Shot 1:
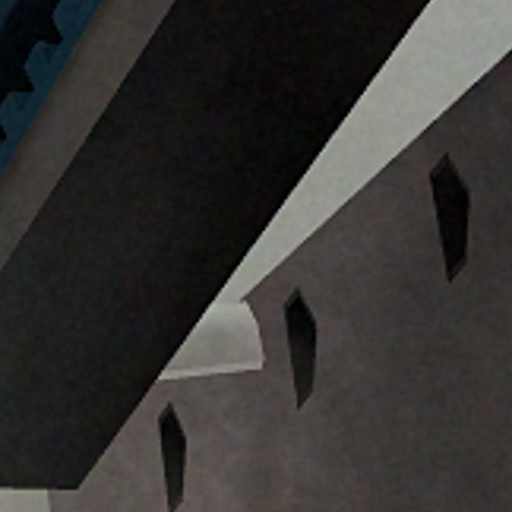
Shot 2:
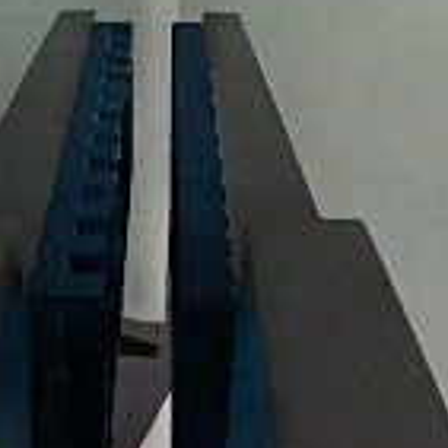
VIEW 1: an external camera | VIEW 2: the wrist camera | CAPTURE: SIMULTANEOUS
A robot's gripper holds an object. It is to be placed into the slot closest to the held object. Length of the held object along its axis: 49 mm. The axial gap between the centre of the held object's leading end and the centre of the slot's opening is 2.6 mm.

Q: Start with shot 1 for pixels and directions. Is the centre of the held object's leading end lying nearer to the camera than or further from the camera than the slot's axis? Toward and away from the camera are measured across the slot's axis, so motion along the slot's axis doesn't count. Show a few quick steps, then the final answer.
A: Shot 1: leading end at (255, 332), slot at (303, 342)
Shot 2: leading end at (142, 319), slot at (119, 344)
Let g be the gap along the axis, d the offset away from shot 1's camera, and s the offset downward in shot 1
s ≈ -0.2 mm
In shot 1 it looks 3.6 mm out along the axis: 0.86 g + 0.5 d = 3.6
In shot 2 it looks 2.0 mm across the axis (right is positive): 0.71 d - 0.71 s = 2.0
Solving: g = 2.7 mm, d = 2.6 mm
So: Further
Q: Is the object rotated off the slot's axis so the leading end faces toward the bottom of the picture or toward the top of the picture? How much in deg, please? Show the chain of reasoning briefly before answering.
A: Leading end at (255, 332)
10 mm back along its center line: (132, 348)
If it were straight, that would be at (134, 315)
The difference has a component of 33.0 px toward the bottom of the picture
At about 14.03 px/mm, that's 33.0 / 14.03 = 2.4 mm
Its rear end leans asin(2.4 / 10) = 14° that way, so its leading end points toward the top of the picture
So: 14° up
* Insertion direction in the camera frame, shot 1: [0.85, 0.12, 0.52]
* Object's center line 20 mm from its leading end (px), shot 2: (143, 137)
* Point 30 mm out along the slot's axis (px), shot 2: (163, 81)
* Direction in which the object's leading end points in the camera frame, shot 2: [-0.01, 0.96, 0.28]
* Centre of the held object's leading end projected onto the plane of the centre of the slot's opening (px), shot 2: (139, 338)
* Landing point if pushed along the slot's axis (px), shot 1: (286, 337)
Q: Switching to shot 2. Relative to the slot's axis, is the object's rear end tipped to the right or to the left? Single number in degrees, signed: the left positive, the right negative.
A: 9
